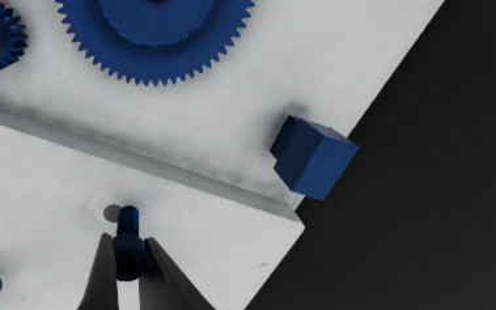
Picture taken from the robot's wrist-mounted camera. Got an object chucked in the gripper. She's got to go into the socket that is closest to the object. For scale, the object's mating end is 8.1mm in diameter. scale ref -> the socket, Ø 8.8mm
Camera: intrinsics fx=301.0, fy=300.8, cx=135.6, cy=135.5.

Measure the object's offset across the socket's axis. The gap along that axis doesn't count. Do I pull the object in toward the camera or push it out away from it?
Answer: Push it out away from the camera, 2.3 mm.

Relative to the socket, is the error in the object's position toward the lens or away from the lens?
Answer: Toward the lens

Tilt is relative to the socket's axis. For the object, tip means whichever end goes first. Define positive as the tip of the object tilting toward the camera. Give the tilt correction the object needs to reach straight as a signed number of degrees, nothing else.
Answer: 5

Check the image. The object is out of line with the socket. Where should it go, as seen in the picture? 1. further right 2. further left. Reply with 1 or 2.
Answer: 2

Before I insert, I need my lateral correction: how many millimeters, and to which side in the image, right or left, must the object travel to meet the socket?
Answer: 5.8 mm, left
